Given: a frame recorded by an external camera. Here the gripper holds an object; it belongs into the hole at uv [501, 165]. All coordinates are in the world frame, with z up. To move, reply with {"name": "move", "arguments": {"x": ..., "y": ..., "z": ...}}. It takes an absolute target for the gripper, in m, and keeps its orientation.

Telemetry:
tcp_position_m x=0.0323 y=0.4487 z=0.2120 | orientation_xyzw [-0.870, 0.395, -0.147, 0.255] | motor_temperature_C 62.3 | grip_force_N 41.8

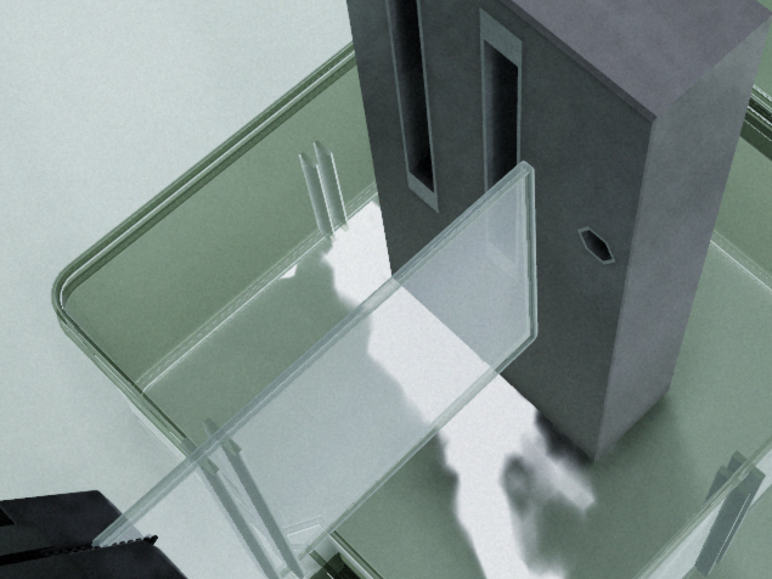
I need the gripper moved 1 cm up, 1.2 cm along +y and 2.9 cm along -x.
{"name": "move", "arguments": {"x": 0.0033, "y": 0.4607, "z": 0.2220}}
